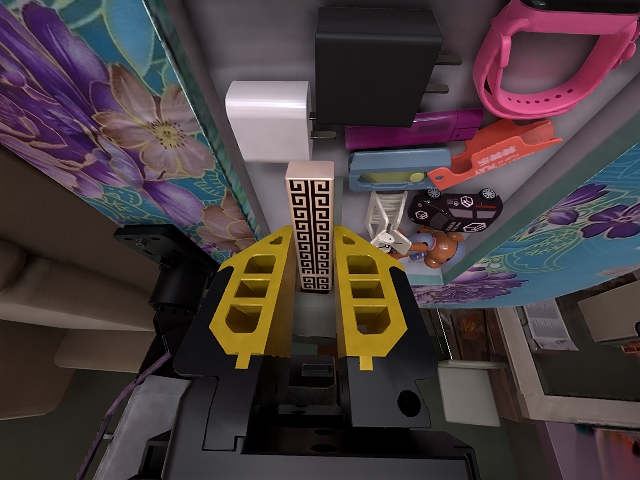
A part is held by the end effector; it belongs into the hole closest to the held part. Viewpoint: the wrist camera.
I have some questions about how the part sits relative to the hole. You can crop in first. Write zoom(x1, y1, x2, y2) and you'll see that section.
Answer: zoom(250, 190, 380, 320)
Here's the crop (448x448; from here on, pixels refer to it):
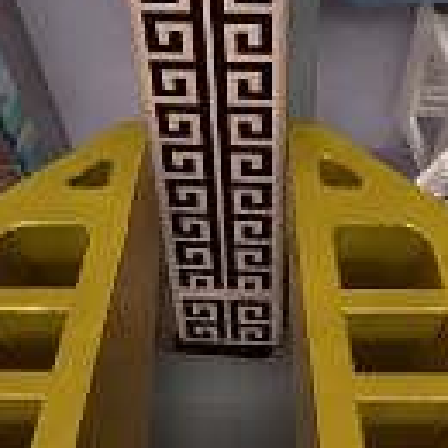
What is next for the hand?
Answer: Tilt the part's back end 12° nearer to the camera, pivoting on its leading end. Shift the part 0.21 cm to the left and 0.16 cm further from the camera. Then push it straight in.
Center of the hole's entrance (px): [219, 315]
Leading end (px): [230, 316]
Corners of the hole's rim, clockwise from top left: [168, 272], [278, 280], [273, 360], [157, 351]
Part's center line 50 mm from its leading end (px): [218, 121]
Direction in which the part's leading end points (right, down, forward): [0.02, 0.66, 0.75]
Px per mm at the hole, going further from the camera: 5.2
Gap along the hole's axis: 0.32 cm
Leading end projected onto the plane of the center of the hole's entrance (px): [231, 322]
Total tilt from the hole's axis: 12°
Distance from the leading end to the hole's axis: 0.26 cm
